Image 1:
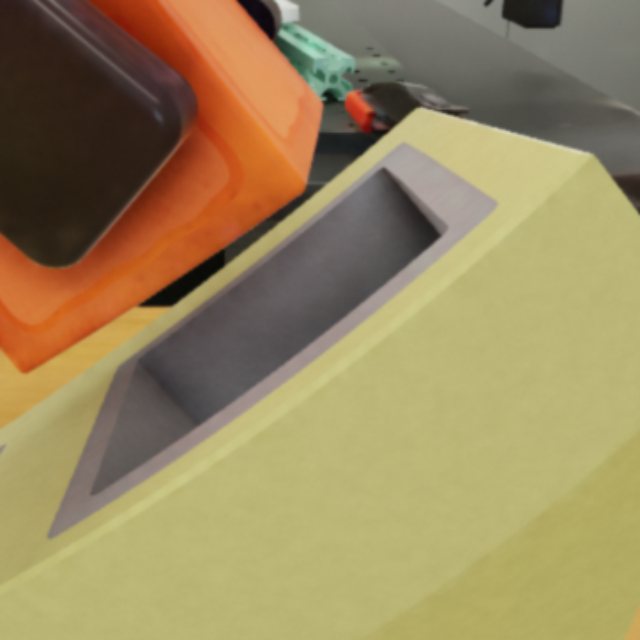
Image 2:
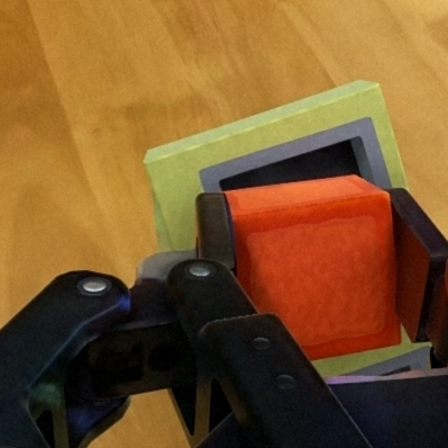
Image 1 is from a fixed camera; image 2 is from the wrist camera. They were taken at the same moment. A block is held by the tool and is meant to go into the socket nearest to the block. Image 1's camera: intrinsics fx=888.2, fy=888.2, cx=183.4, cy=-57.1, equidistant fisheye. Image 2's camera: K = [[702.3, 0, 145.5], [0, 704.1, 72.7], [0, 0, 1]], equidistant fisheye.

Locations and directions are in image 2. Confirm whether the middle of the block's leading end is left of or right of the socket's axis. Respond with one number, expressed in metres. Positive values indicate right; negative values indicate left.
-0.006
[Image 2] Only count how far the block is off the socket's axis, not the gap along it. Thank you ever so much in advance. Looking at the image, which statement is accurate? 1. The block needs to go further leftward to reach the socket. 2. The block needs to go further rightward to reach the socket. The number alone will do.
2
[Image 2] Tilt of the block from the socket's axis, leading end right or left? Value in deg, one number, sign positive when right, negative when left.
-2
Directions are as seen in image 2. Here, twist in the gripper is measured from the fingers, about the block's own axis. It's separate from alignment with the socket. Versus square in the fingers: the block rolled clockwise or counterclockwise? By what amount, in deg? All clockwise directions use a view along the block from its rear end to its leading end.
8 degrees counterclockwise
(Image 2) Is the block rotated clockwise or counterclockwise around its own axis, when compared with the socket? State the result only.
Clockwise
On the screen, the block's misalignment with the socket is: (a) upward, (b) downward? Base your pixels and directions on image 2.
(b) downward
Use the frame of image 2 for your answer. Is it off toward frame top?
No
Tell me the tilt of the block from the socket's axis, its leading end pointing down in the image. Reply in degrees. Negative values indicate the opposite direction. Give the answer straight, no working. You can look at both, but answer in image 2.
2
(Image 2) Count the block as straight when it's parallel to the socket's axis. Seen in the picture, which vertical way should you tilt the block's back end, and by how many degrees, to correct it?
Down, 2°
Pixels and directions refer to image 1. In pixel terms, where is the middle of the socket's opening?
(263, 310)
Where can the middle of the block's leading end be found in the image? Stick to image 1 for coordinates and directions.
(190, 231)
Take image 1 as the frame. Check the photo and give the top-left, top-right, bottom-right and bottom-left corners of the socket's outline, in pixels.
(138, 358), (382, 165), (458, 223), (87, 500)
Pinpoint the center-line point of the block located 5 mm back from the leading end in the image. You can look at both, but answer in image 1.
(164, 198)
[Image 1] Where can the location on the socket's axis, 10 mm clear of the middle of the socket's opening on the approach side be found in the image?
(205, 242)
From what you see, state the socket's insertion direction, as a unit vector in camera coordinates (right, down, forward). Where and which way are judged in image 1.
[0.64, 0.76, -0.14]
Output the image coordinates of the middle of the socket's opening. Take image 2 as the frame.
(311, 227)
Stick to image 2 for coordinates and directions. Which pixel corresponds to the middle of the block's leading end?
(294, 252)
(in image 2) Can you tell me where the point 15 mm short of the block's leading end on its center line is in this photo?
(306, 268)
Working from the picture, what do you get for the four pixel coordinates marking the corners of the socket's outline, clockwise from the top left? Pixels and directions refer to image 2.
(217, 180), (361, 132), (398, 270), (260, 318)
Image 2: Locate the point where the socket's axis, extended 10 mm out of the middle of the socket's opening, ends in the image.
(318, 237)
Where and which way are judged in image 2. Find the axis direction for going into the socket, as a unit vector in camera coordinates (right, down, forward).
[0.06, -0.03, 1.00]
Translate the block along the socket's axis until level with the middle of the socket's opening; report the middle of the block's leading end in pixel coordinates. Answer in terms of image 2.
(288, 241)
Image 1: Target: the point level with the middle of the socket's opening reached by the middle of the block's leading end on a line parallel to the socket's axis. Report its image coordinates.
(251, 302)
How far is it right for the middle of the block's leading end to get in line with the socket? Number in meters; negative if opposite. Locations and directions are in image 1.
0.000
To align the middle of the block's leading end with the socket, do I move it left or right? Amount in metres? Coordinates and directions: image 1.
0.000 m
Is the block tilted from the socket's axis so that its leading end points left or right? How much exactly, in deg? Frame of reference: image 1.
1 degree left
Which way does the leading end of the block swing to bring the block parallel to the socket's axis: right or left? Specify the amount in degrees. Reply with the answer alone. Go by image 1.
1 degree right
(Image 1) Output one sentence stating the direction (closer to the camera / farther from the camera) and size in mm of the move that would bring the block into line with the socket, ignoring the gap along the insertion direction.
Move it 7 mm closer to the camera.
